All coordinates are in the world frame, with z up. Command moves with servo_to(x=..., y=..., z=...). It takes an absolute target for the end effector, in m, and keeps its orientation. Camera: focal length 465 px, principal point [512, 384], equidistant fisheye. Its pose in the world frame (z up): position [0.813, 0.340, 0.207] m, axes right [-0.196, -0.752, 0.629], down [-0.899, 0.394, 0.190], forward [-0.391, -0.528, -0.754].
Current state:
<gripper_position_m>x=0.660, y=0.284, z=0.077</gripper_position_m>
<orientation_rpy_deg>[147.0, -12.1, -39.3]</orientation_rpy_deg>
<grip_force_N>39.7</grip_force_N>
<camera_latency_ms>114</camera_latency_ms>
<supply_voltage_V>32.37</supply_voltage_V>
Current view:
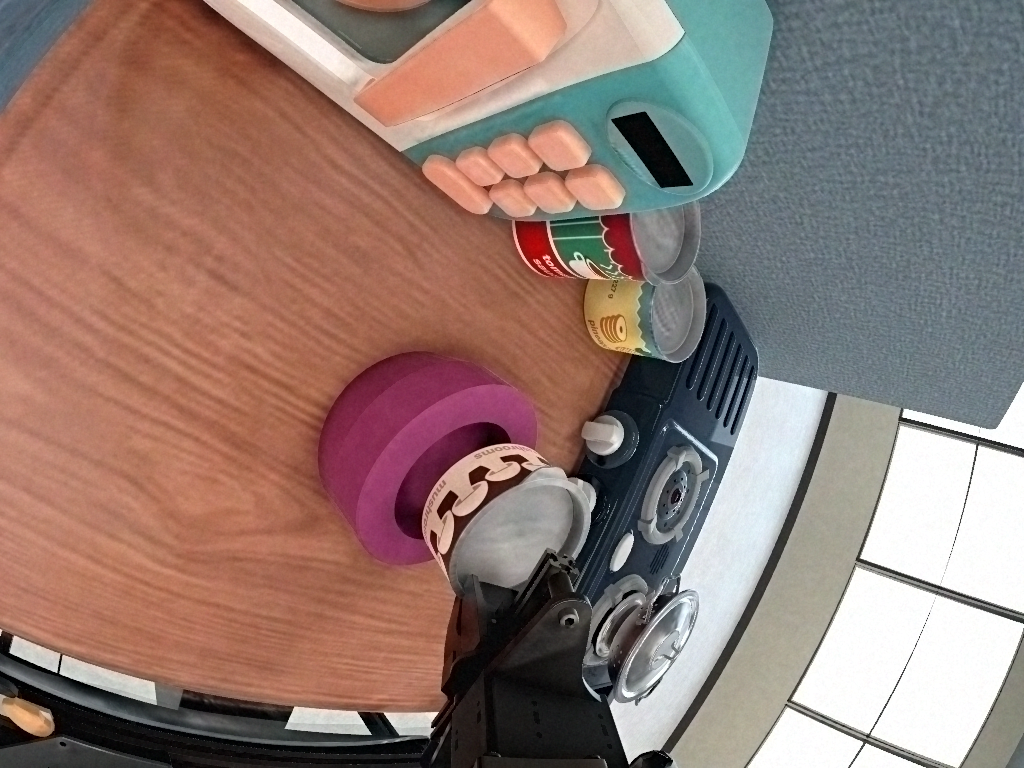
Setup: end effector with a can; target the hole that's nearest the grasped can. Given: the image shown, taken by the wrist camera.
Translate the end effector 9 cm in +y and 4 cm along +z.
servo_to(x=0.660, y=0.374, z=0.117)
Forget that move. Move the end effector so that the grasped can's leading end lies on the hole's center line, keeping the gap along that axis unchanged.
servo_to(x=0.662, y=0.288, z=0.078)
